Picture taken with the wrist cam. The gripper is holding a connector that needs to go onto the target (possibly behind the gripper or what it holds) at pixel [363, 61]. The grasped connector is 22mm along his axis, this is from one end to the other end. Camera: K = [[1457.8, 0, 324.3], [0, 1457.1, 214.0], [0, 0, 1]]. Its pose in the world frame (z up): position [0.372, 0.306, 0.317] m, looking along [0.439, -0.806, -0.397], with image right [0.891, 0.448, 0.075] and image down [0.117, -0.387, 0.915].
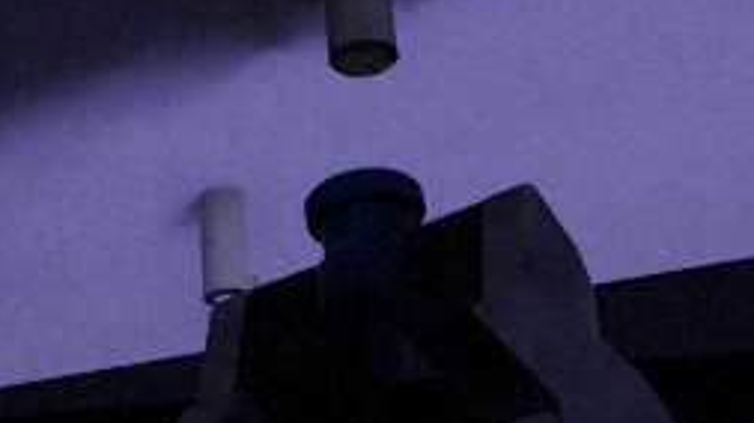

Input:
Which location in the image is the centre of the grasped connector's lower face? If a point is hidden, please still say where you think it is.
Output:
(363, 198)
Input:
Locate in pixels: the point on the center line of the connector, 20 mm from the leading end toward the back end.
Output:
(386, 355)
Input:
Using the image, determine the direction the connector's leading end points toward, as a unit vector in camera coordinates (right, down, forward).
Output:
[-0.11, -0.86, 0.50]
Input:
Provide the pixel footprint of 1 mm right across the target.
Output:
8.4
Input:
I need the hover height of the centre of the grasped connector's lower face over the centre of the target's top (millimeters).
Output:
17.8 mm
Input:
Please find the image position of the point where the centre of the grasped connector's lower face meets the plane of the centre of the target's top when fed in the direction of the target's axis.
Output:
(350, 62)
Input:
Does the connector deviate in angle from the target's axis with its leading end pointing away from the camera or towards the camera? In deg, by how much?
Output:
Away, 7°
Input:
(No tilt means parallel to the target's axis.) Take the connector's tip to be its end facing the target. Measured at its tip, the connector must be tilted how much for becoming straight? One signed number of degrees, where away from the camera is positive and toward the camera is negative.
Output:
-7°
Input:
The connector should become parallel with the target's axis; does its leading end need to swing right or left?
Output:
Right
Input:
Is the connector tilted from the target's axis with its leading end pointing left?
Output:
Yes
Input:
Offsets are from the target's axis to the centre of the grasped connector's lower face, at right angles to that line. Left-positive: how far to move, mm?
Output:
-1.6 mm
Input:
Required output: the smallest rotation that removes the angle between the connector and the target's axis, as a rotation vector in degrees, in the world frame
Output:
[7, 1, 0]
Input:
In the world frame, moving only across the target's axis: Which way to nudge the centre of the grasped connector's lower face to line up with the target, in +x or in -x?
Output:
+x
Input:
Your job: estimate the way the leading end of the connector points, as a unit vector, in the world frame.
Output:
[0.02, -0.12, -0.99]
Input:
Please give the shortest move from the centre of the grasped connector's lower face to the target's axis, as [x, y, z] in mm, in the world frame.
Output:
[1.4, 0.8, 0.0]
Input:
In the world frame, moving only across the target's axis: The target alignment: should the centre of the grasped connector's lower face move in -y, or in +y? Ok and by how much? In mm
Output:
+y, 0.8 mm
